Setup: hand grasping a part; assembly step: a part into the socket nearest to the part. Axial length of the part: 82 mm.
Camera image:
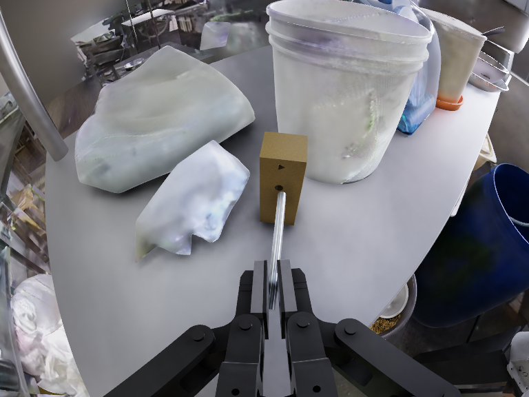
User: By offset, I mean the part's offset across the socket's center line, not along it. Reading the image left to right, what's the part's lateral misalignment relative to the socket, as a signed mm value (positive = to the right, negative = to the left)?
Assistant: +2.7 mm
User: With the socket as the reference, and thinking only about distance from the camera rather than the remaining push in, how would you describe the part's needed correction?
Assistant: Further from the camera
